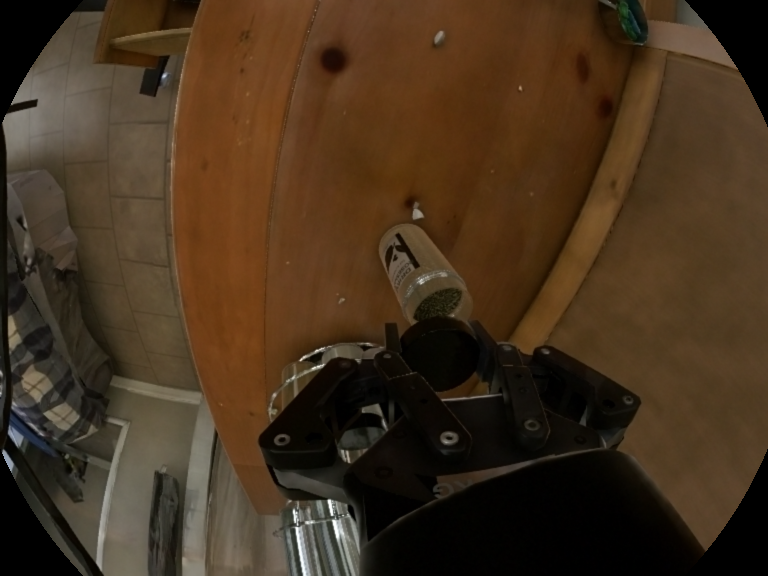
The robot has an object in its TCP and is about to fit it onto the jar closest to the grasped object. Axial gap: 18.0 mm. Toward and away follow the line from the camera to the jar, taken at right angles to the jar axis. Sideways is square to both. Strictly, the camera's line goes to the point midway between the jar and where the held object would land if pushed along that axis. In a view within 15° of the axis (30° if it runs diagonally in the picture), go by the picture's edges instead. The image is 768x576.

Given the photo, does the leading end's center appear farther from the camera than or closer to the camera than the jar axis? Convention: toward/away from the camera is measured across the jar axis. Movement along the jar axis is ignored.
Farther
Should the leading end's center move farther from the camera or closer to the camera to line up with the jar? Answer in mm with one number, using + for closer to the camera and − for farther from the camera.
3.9
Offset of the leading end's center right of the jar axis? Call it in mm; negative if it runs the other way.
-12.8
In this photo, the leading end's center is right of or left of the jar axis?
Left
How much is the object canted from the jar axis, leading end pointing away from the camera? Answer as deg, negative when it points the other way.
12
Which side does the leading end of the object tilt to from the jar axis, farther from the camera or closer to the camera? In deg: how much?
Farther, 12°
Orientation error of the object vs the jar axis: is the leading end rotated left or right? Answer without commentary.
Right
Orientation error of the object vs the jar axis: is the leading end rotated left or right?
Right
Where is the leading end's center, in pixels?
[436, 349]
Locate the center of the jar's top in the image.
[443, 314]
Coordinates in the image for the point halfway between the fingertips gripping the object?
[431, 335]
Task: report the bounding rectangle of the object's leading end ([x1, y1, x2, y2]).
[396, 315, 474, 378]
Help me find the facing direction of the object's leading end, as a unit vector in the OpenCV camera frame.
[-0.05, -0.44, 0.90]
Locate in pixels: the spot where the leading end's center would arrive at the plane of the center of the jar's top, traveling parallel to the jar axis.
[426, 328]
